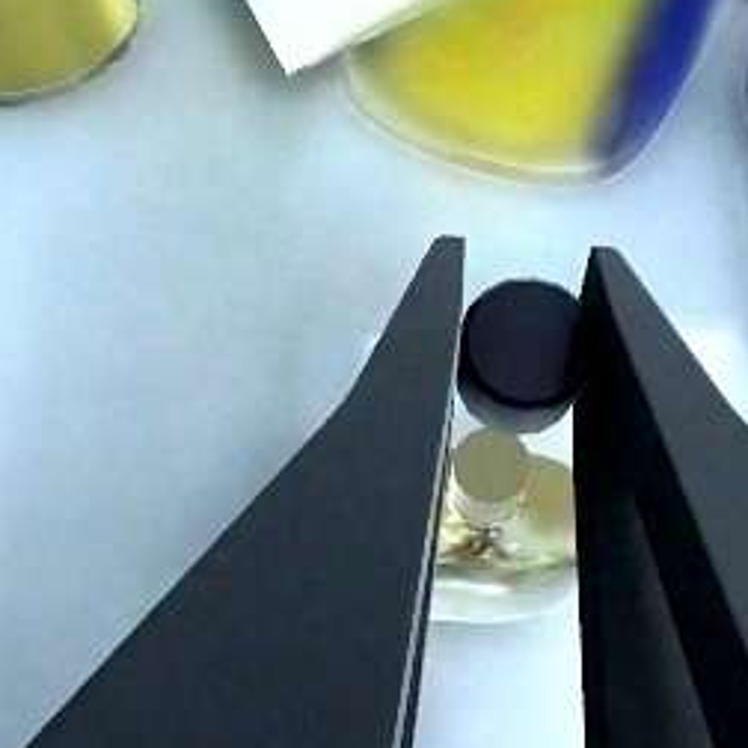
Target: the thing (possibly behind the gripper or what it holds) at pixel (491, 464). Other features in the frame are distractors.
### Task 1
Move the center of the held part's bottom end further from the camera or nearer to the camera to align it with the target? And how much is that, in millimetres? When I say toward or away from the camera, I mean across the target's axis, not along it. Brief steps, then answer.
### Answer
Bottom at (517, 373), target at (491, 464)
Gap along the axis ≈ 29.3 mm
Pushed straight on, it lands at (497, 453)
Its miss has a component of 12.1 px further from the camera
Scale that way ≈ 6.61 px/mm
Offset = 12.1 / 6.61 = 1.8 mm
Answer: 1.8 mm nearer
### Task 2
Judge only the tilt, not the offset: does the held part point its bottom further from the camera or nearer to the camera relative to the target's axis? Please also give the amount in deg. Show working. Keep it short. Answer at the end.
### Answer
If it were straight, the held part would be seen about 24° from end-on
It's seen about 16° from end-on
Its upper end leans 24 - 16 = 8° nearer to the camera, so its bottom points further from the camera
Answer: 8° further
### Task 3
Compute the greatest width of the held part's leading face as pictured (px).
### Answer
127
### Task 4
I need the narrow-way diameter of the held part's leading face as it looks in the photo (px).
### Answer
120
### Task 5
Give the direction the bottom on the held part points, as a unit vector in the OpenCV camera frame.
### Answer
[-0.14, 0.38, 0.91]
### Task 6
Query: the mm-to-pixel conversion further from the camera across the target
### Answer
6.7
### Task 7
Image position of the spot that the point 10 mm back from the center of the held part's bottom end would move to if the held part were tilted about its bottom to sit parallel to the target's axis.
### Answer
(527, 337)
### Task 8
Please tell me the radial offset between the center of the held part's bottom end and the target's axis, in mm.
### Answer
1.9
